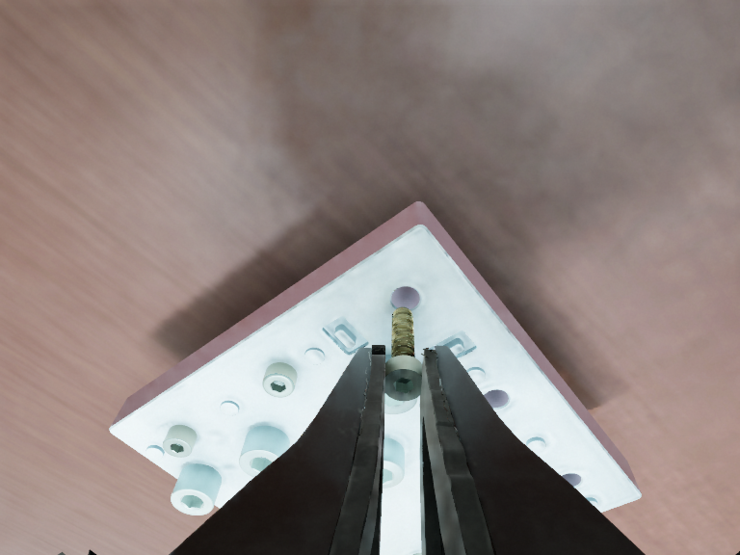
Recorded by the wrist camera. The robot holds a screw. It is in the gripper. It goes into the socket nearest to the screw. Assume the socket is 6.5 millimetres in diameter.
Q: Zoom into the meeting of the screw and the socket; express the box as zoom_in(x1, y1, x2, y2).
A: zoom_in(340, 260, 490, 410)
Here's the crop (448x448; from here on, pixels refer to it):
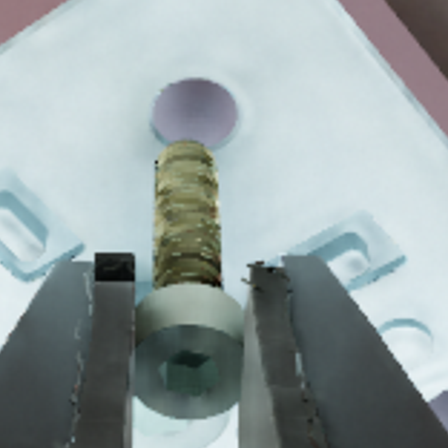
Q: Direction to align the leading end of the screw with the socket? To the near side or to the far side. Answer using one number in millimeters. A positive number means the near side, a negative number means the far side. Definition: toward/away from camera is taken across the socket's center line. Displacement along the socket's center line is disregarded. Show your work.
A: Leading end at [185, 157], socket at [195, 116]
Gap along the axis ≈ 0.8 mm
Pushed straight in, it lands at [185, 152]
Its miss has a component of 35.5 px to the far side
Scale that way ≈ 10.51 px/mm
Offset = 35.5 / 10.51 = 3.4 mm
=> 3.4
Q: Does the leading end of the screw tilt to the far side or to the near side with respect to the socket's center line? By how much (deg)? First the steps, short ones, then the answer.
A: Leading end at [185, 157]
20 mm back along its center line: [188, 327]
If it were straight, that would be at [185, 337]
The difference has a component of 9.5 px to the near side
At about 11.14 px/mm, that's 9.5 / 11.14 = 0.9 mm
Its tail end leans asin(0.9 / 20) = 3° that way, so its leading end points to the far side
=> 3° to the far side
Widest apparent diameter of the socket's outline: 86 px
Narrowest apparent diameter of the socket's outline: 69 px
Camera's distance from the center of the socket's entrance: 12.3 cm
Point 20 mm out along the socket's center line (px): [196, 291]
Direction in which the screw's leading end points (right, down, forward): [0.04, -0.51, 0.86]
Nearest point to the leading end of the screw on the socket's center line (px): [195, 122]
